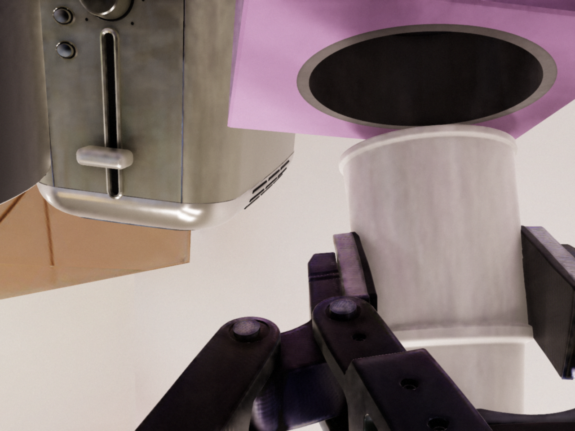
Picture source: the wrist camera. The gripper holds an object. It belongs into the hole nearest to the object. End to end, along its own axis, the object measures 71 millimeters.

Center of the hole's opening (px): [422, 86]
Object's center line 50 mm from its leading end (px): [445, 348]
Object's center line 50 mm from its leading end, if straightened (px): [426, 348]
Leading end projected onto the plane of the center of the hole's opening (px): [425, 125]
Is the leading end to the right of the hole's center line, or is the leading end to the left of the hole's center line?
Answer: Right
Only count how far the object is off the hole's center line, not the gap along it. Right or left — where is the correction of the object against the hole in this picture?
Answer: Left
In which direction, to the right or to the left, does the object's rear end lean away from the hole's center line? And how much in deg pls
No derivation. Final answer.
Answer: Right, 5 degrees
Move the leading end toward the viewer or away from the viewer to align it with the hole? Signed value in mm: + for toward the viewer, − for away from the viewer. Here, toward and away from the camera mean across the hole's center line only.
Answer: +25.1
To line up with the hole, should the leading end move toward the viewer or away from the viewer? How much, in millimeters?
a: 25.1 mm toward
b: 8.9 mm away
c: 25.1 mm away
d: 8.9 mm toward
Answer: a
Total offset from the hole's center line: 25.2 mm
